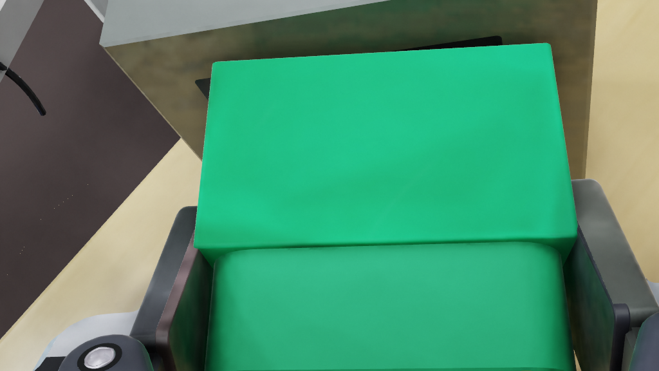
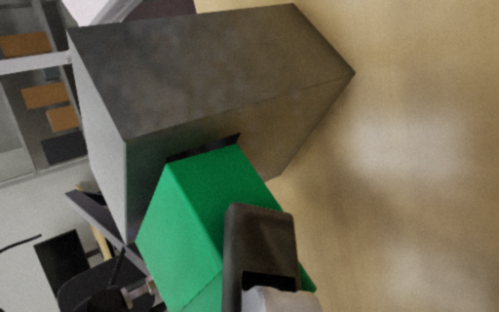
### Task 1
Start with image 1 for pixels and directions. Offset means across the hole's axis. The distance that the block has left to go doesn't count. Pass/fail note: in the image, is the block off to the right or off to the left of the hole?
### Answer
Off to the right
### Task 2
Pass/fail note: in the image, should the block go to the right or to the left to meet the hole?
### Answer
To the left
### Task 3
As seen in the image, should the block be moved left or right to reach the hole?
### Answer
Left
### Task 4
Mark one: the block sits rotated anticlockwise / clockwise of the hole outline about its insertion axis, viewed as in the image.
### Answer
clockwise
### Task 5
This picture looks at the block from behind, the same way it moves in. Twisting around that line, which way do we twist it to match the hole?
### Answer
Counterclockwise.
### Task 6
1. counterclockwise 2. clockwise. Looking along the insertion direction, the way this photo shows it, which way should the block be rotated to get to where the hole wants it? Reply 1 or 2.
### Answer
1
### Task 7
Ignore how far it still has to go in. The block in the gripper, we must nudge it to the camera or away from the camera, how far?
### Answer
Away from the camera, 11.8 mm.
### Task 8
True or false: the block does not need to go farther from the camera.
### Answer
False
